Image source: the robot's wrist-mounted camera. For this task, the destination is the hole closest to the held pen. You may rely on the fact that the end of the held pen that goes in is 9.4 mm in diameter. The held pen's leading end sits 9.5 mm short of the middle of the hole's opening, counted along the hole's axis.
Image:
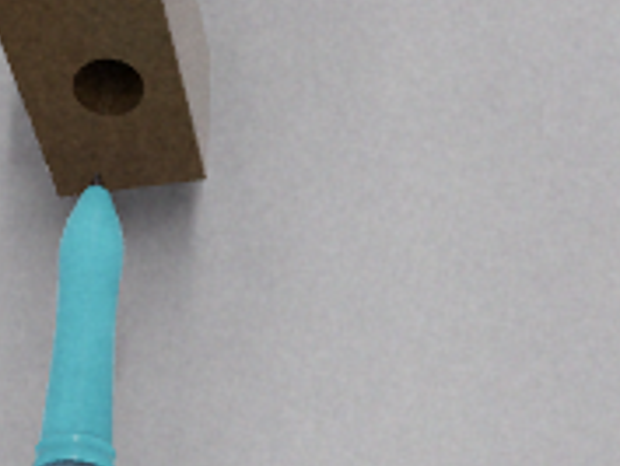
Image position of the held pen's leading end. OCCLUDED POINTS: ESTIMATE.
(98, 173)
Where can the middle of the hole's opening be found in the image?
(108, 87)
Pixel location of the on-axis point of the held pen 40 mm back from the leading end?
(80, 382)
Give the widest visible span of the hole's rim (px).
72 px
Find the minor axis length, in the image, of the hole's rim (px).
57 px
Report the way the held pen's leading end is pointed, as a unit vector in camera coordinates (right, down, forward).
[0.03, -0.83, 0.55]
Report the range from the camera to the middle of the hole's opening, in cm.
16.3 cm
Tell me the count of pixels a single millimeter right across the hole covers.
6.4
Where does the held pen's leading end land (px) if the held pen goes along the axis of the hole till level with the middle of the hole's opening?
(103, 135)
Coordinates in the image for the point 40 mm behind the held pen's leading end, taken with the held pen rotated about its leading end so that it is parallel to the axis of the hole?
(69, 376)
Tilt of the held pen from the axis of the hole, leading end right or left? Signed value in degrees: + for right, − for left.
-2
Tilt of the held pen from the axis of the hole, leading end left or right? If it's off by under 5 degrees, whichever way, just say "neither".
neither
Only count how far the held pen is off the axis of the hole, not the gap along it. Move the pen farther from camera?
No
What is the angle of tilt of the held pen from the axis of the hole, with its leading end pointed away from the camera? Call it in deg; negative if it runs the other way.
-1
